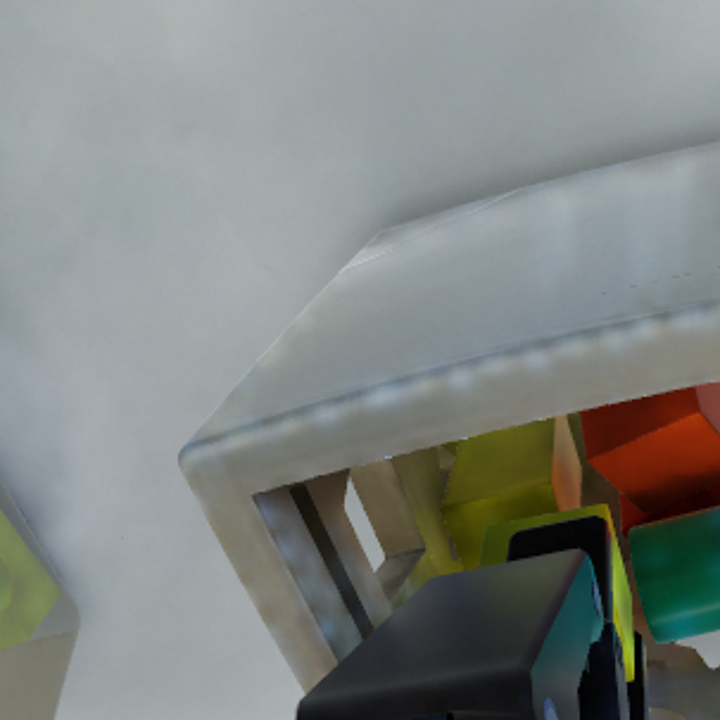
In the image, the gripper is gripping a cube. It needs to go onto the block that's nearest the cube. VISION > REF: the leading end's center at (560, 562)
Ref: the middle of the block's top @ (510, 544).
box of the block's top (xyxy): [437, 483, 580, 599]
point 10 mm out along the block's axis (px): (507, 566)
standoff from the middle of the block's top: 10.4 mm
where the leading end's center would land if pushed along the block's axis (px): (561, 538)

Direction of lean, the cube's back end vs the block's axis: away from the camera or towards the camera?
away

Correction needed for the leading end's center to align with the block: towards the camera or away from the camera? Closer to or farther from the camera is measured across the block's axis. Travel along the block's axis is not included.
away

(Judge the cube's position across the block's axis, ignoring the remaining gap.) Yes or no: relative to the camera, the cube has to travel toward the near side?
No

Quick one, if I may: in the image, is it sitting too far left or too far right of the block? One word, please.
right

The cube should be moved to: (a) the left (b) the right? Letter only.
a
